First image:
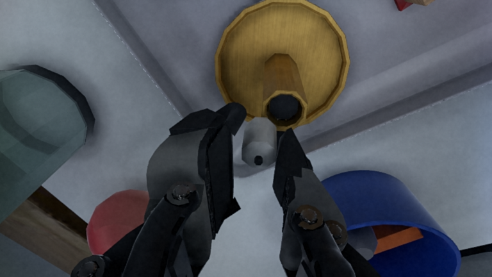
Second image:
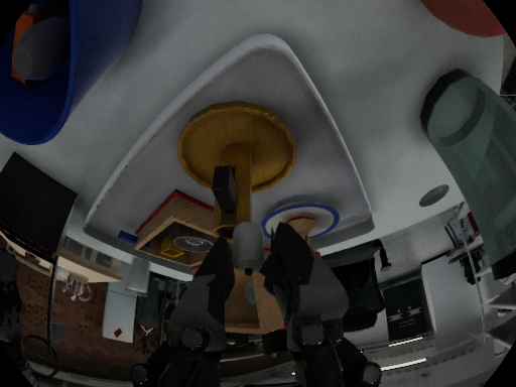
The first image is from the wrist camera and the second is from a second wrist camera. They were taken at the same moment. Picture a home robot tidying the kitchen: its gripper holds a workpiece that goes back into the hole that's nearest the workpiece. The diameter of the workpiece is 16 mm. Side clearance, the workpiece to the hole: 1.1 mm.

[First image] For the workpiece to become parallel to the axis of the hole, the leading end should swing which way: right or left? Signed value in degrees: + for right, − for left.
-0.6
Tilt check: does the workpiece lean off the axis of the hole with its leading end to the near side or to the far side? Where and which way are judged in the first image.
near side
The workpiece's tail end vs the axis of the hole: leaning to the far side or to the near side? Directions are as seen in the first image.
far side
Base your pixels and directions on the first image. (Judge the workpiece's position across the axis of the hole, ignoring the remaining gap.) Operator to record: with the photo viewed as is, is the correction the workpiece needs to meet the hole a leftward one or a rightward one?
Rightward
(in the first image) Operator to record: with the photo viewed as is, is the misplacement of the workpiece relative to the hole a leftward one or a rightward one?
Leftward
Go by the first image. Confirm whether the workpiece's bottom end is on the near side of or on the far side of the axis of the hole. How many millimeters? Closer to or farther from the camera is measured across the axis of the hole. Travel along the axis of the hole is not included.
far side, 8.5 mm
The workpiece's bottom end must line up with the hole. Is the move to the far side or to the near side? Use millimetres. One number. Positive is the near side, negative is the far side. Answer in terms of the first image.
8.5
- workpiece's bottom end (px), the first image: x=260, y=128
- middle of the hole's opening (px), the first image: x=284, y=111
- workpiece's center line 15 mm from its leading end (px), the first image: x=259, y=146
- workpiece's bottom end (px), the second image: x=248, y=228
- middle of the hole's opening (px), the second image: x=232, y=233
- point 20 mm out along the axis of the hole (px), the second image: x=230, y=265
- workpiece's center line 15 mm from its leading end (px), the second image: x=248, y=252
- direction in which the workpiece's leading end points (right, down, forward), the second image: [-0.02, -0.76, 0.65]
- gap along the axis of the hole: 1.6 mm
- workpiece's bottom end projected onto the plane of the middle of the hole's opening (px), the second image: x=248, y=225
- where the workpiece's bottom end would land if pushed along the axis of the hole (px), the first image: x=260, y=126
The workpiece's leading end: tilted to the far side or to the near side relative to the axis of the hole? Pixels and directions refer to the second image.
far side
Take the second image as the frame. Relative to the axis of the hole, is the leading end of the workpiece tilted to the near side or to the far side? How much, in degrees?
far side, 4.9 deg
